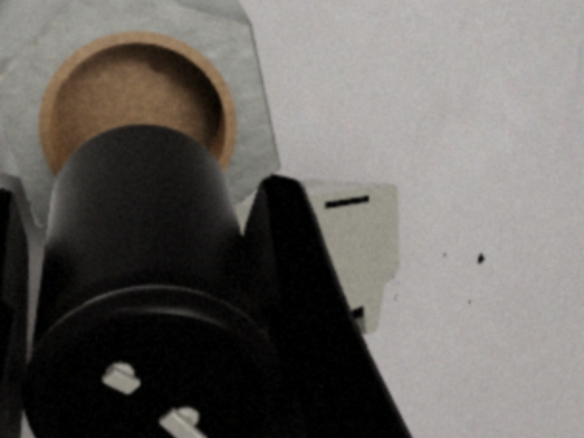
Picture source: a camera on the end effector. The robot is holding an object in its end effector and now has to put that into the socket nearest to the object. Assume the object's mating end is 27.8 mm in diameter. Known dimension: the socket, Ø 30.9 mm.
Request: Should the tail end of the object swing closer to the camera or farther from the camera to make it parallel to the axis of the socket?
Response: closer
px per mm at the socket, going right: 5.7
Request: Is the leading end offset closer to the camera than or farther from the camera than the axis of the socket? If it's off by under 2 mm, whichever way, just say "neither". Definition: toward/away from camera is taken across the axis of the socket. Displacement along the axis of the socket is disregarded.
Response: farther
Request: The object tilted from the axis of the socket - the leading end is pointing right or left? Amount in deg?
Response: left, 4 degrees
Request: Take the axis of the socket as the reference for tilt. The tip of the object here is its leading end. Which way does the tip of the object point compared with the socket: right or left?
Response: Left
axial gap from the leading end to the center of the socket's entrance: 18.5 mm
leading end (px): (141, 200)
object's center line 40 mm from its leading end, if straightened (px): (132, 344)
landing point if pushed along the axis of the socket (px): (143, 159)
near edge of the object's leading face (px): (147, 120)
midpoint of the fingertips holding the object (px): (145, 200)
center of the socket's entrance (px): (137, 130)
